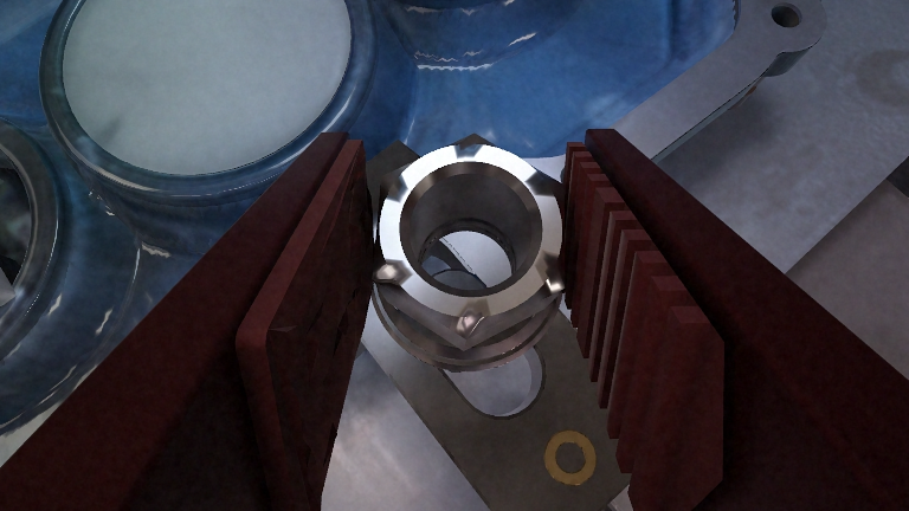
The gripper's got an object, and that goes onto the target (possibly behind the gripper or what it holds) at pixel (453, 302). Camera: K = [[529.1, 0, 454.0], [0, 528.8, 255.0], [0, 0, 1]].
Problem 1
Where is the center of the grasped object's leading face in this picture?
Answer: (466, 274)

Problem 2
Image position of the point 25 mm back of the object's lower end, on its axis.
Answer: (470, 226)

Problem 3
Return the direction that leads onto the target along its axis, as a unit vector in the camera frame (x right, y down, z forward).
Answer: [0.01, 0.28, 0.96]

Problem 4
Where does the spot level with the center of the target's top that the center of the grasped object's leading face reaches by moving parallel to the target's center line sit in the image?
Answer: (465, 290)

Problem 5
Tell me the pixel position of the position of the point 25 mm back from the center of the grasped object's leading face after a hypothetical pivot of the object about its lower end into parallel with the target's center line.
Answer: (468, 223)

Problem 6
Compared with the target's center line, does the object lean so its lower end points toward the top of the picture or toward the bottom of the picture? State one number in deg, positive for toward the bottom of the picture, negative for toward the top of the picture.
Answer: -1

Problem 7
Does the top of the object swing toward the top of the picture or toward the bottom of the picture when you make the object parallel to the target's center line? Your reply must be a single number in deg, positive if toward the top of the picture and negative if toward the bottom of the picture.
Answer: 1

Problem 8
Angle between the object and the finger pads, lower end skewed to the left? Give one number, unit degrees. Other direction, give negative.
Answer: 0

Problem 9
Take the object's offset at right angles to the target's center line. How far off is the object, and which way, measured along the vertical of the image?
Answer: 2.3 mm toward the top

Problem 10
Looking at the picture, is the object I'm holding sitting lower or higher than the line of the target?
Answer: higher

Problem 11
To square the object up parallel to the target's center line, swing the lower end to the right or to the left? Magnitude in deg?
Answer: Right, 1 deg

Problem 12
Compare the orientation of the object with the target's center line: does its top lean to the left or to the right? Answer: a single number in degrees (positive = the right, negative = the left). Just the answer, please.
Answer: 1
